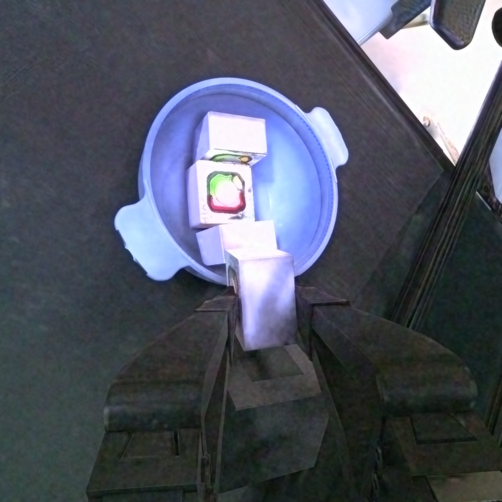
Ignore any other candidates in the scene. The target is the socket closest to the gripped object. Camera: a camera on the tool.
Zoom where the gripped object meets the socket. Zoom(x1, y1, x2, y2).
zoom(170, 250, 370, 450)
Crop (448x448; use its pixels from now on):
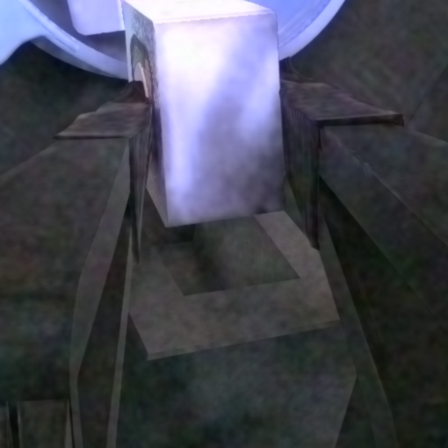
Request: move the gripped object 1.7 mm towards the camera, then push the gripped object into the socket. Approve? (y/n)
No. Swing the gripped object's rear end 15° right and 10° towards the camera, pivoting on its leading end. Twist it 12° counterclockwise, as seen from its rear end. Then make that move, and push it straight in.
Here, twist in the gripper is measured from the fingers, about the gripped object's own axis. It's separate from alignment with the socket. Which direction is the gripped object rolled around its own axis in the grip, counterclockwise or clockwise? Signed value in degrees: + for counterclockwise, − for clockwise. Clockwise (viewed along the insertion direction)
10
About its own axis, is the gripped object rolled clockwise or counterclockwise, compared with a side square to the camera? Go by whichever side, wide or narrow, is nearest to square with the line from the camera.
counterclockwise
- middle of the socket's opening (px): (198, 218)
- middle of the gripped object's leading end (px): (202, 186)
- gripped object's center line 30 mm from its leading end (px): (193, 39)
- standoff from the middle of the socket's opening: 6.4 mm
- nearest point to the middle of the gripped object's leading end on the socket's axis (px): (203, 191)
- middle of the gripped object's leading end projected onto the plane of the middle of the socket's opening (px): (196, 213)
